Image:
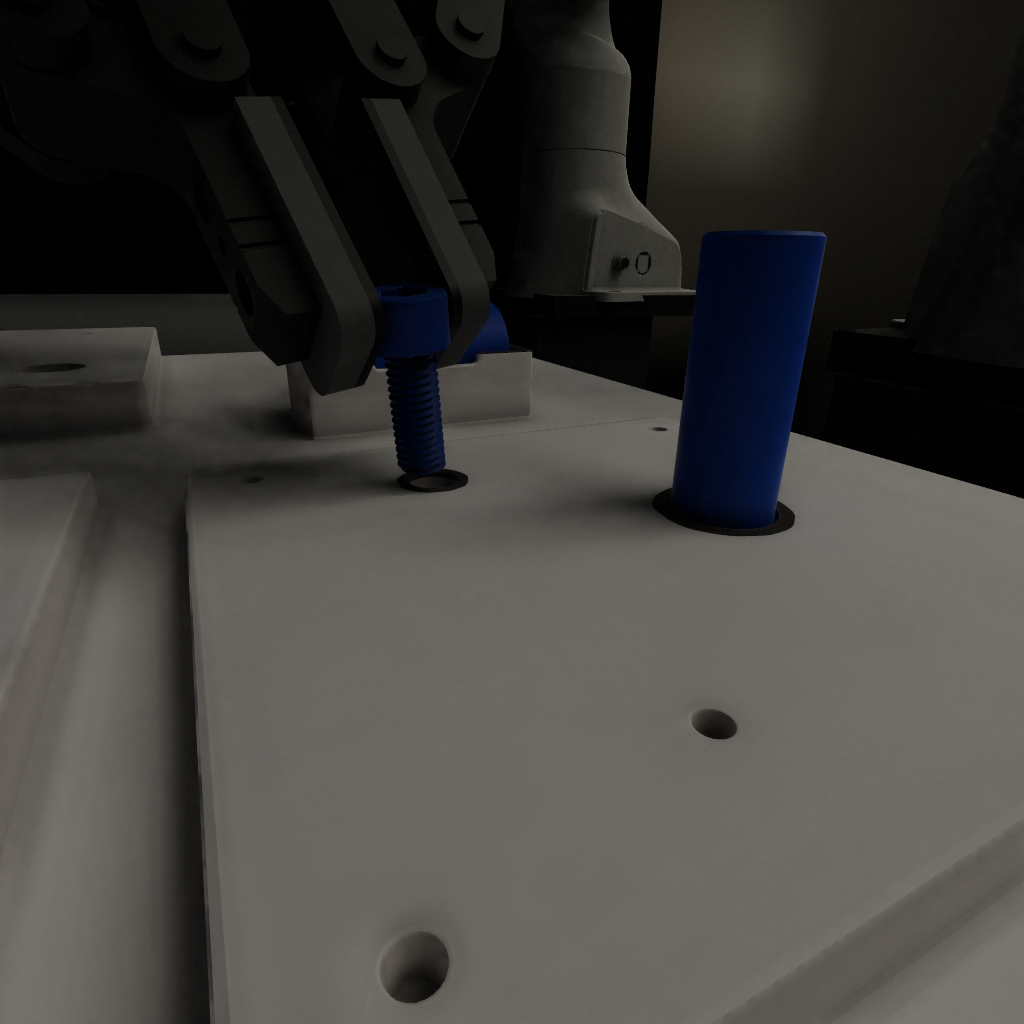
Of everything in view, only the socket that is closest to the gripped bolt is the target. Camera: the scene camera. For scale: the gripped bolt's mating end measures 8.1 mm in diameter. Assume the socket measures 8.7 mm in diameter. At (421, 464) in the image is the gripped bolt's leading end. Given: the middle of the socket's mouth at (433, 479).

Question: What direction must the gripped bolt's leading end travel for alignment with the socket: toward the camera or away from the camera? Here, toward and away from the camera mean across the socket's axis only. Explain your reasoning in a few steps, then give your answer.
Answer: Lower end at (421, 464), socket at (433, 479)
Gap along the axis ≈ 3.8 mm
Pushed straight in, it lands at (422, 485)
Its miss has a component of 5.3 px toward the camera
Scale that way ≈ 1.88 px/mm
Offset = 5.3 / 1.88 = 2.8 mm
Answer: Away

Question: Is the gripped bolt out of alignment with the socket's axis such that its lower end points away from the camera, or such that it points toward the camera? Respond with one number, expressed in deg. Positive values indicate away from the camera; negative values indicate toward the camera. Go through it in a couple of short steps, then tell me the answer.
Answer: Lower end at (421, 464)
20 mm back along its center line: (409, 348)
If it were straight, that would be at (417, 343)
The difference has a component of 2.5 px toward the camera
At about 0.83 px/mm, that's 2.5 / 0.83 = 3.0 mm
Its top leans asin(3.0 / 20) = 9° that way, so its lower end points away from the camera
Answer: 9

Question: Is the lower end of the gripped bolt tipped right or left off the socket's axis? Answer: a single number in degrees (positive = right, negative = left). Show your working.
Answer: Lower end at (421, 464)
20 mm back along its center line: (409, 348)
If it were straight, that would be at (417, 343)
The difference has a component of 7.7 px left
At about 6.47 px/mm, that's 7.7 / 6.47 = 1.2 mm
Its top leans asin(1.2 / 20) = 3° that way, so its lower end points right
Answer: 3
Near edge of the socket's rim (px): (433, 488)
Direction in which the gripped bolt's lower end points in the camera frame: [0.02, 0.86, 0.52]
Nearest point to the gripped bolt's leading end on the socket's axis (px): (432, 459)
